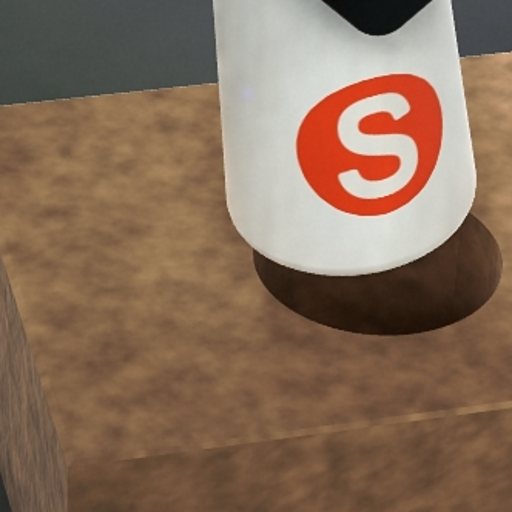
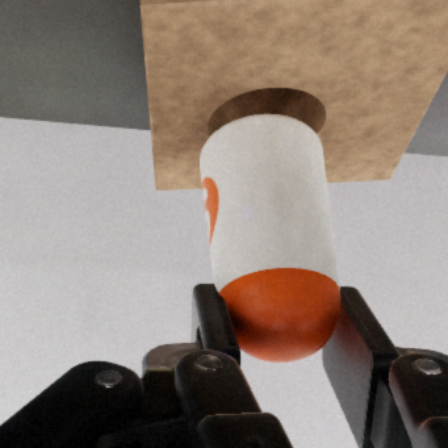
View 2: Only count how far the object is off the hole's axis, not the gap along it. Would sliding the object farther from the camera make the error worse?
No

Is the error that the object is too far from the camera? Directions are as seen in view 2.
No

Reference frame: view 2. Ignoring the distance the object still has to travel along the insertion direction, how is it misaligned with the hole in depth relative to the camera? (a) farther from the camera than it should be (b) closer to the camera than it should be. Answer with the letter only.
b

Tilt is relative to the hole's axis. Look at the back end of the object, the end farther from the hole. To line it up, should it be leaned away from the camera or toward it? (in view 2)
Away

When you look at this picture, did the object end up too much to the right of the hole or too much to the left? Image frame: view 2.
left

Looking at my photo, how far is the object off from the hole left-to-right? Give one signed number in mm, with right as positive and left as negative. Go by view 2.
-2.8 mm
